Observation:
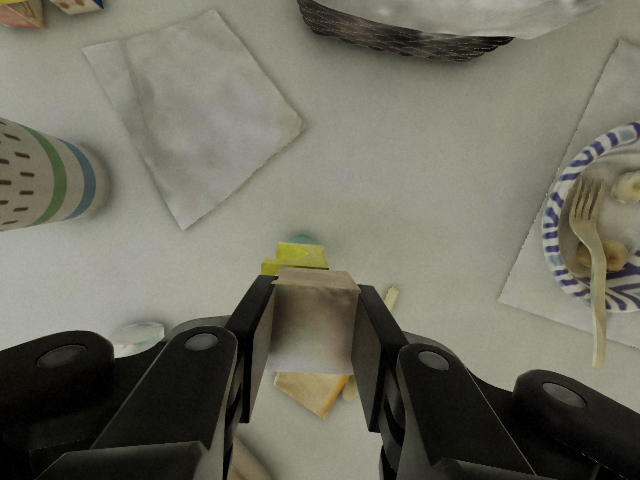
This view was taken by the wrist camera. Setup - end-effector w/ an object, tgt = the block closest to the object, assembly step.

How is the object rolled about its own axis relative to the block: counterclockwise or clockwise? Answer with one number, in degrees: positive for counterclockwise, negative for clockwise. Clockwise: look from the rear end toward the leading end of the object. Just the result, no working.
0
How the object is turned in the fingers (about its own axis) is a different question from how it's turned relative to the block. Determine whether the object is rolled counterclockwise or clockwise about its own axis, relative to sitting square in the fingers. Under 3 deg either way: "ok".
ok
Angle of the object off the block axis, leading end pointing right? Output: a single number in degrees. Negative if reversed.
0
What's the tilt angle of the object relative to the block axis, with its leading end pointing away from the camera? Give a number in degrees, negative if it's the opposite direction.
4
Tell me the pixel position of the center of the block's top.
(293, 298)
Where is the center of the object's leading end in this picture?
(311, 301)
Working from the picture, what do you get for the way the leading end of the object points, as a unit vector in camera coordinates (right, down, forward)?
[-0.04, -0.08, 1.00]
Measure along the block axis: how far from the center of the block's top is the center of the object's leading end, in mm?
4.1 mm
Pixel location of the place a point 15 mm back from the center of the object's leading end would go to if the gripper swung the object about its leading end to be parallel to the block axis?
(311, 317)
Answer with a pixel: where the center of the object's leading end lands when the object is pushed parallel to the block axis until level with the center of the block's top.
(311, 298)
